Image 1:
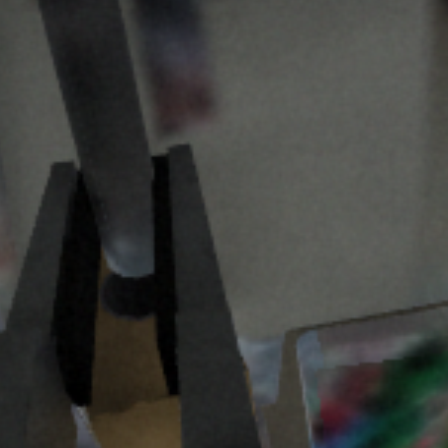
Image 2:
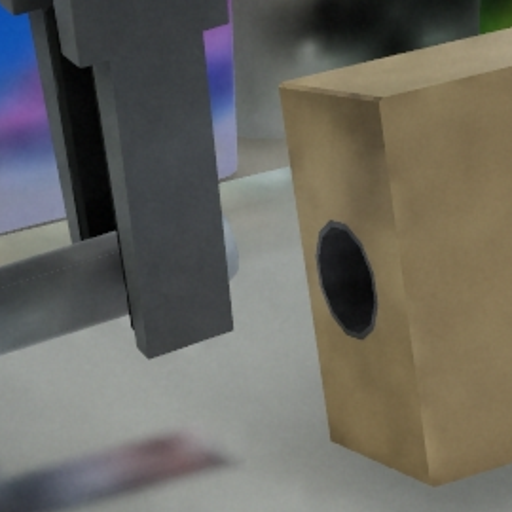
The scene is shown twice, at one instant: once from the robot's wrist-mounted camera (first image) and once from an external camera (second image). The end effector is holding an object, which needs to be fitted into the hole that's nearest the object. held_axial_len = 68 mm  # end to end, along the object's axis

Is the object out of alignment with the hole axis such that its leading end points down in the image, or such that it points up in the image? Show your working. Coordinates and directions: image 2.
Leading end at (224, 240)
30 mm back along its center line: (33, 300)
If it were straight, that would be at (33, 290)
The difference has a component of 9.6 px down in the image
At about 7.13 px/mm, that's 9.6 / 7.13 = 1.3 mm
Its rear end leans asin(1.3 / 30) = 2° that way, so its leading end points up in the image
Answer: up
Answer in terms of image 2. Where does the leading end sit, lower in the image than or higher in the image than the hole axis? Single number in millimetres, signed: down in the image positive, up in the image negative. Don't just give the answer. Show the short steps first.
Leading end at (224, 240), hole at (346, 280)
Gap along the axis ≈ 18.2 mm
Pushed straight in, it lands at (334, 211)
Its miss has a component of 68.9 px up in the image
Scale that way ≈ 6.77 px/mm
Offset = 68.9 / 6.77 = 10.2 mm
Answer: -10.2
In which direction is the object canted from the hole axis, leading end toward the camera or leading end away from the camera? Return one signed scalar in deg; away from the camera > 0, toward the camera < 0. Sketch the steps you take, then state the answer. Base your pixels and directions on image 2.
Leading end at (224, 240)
30 mm back along its center line: (33, 300)
If it were straight, that would be at (33, 290)
The difference has a component of 3.0 px away from the camera
At about 2.23 px/mm, that's 3.0 / 2.23 = 1.3 mm
Its rear end leans asin(1.3 / 30) = 2° that way, so its leading end points toward the camera
Answer: -2
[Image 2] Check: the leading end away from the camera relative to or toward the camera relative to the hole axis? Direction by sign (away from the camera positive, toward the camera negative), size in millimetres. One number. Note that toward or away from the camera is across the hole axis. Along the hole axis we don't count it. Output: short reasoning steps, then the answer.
Image 2: leading end at (224, 240), hole at (346, 280)
Image 1: leading end at (138, 259), hole at (140, 288)
Let g be the gap along the axis, d the offset away from image 2's camera, and s the offset downward in image 2
s ≈ -10.2 mm
In image 2 it looks 15.4 mm out along the axis: 0.9 g + 0.44 d + 0.01 s = 15.4
In image 1 it looks 1.2 mm across the axis (right is positive): 0.95 d - 0.31 s = 1.2
Solving: g = 18.2 mm, d = -2.1 mm
Answer: -2.1
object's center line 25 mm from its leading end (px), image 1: (112, 146)
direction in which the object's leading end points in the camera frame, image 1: [0.18, 0.85, 0.50]
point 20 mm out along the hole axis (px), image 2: (226, 313)
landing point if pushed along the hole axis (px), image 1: (156, 321)
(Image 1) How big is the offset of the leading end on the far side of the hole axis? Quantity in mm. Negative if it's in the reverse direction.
-10.3
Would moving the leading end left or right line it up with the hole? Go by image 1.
left
